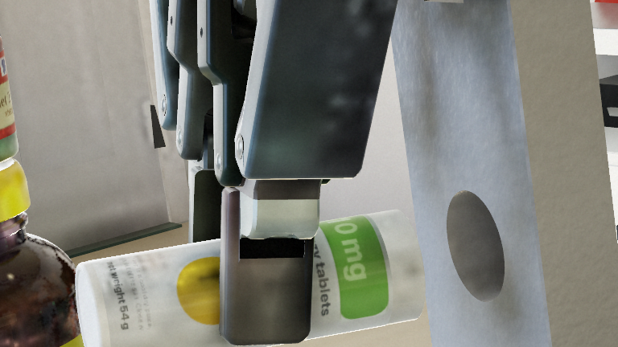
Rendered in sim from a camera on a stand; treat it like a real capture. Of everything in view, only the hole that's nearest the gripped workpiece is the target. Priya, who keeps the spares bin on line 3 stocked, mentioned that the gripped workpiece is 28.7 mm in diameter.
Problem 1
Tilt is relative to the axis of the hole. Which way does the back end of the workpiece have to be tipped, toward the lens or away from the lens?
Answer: Toward the lens
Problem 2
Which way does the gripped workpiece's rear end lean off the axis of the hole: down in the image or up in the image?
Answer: up
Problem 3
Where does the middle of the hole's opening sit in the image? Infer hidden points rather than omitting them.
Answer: (474, 246)
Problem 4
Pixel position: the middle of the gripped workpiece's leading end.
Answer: (404, 264)
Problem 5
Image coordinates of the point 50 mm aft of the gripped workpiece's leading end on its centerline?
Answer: (215, 297)
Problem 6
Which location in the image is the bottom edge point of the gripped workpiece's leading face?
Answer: (415, 319)
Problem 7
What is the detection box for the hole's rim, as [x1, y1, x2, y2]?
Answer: [446, 190, 504, 302]
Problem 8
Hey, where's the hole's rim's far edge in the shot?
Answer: (450, 252)
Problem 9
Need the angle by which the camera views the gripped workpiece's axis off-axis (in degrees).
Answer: 71 deg
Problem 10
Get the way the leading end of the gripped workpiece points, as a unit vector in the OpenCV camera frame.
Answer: [0.95, -0.15, 0.28]
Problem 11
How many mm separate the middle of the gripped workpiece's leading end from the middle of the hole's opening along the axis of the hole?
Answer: 20 mm
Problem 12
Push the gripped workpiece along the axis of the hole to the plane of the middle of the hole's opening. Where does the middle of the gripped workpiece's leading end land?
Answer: (474, 247)
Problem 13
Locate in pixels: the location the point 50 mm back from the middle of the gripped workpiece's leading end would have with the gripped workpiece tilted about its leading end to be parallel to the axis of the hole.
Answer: (223, 309)
